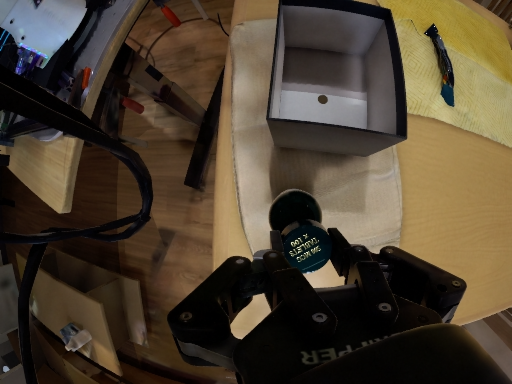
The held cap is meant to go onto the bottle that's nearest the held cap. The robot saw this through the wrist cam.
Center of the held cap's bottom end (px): (303,243)
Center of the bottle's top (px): (296,221)
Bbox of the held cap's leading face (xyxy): [278, 218, 328, 264]
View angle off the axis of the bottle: 9.0 degrees
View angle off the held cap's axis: 27.7 degrees
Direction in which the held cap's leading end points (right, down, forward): [0.05, -0.22, 0.97]
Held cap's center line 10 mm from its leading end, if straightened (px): (304,246)
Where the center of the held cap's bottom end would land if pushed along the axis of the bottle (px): (303,240)
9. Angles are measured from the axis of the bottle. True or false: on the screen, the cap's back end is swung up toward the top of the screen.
False
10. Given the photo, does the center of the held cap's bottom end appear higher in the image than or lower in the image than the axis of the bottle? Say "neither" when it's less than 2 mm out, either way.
Lower
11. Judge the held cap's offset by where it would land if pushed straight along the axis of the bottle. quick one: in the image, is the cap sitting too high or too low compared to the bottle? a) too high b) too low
b
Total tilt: 12.9 degrees
